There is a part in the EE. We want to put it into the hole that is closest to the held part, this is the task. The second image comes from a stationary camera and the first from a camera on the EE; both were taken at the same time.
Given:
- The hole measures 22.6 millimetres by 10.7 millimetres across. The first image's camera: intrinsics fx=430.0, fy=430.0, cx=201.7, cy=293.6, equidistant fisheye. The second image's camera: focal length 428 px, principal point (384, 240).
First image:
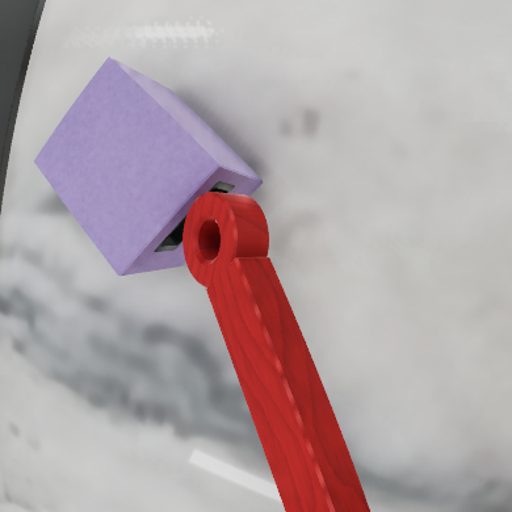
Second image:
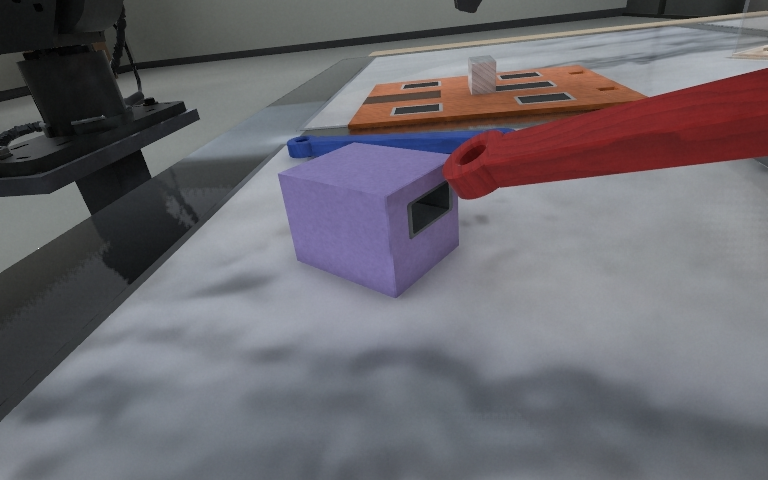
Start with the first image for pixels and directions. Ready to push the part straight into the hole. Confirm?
Not yet. Tilt the part's tail end 17° right and 15° farther from the camera, pivoting on its leading end. Turn it 24° clockwise, as seen from its tail end. Move the part 5.3 mm left and 13.2 mm farther from the camera. Then guide it straight in.
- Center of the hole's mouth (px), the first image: (194, 218)
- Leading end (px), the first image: (208, 203)
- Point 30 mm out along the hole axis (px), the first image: (265, 300)
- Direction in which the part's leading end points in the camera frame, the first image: [-0.31, -0.87, 0.38]
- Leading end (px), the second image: (455, 169)
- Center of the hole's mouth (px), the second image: (431, 207)
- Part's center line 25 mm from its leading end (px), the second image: (515, 158)
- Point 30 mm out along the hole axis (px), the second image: (516, 225)
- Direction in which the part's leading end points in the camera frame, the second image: [-0.56, -0.01, 0.83]
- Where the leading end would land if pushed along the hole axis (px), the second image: (444, 167)
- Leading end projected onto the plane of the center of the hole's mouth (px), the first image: (198, 192)

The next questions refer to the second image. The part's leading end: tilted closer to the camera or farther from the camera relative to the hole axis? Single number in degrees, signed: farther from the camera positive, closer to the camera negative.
19

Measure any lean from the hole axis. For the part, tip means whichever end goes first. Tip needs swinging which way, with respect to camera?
Toward the camera.
